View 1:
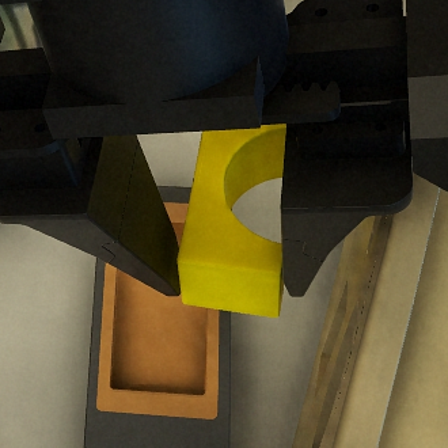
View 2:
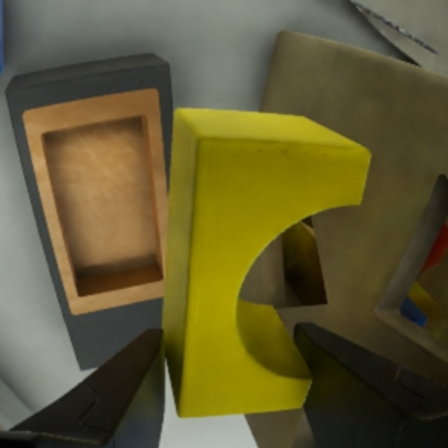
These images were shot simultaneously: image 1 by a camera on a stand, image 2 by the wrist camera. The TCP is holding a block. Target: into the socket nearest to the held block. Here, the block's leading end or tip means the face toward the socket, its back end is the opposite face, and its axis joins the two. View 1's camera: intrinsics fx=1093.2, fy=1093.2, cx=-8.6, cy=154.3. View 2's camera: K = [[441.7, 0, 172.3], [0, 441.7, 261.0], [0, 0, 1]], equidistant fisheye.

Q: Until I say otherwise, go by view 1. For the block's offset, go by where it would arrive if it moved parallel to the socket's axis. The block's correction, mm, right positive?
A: -23.9 mm

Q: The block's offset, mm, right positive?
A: 23.9 mm

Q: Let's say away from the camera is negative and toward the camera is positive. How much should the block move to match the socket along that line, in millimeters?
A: +15.1 mm

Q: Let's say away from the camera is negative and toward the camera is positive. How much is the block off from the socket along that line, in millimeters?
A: -15.1 mm

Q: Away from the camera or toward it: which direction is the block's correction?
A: Toward the camera.

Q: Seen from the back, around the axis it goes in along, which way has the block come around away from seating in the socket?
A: Clockwise

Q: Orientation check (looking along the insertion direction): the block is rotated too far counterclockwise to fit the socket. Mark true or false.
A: False

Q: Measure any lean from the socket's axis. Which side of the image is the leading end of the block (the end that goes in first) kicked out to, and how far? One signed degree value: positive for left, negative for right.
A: -7°

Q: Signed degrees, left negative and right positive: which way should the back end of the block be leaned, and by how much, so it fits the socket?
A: +7°

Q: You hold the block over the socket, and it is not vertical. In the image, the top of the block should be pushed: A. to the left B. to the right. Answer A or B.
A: B

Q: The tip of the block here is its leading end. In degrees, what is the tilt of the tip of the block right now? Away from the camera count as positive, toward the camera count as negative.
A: -5°
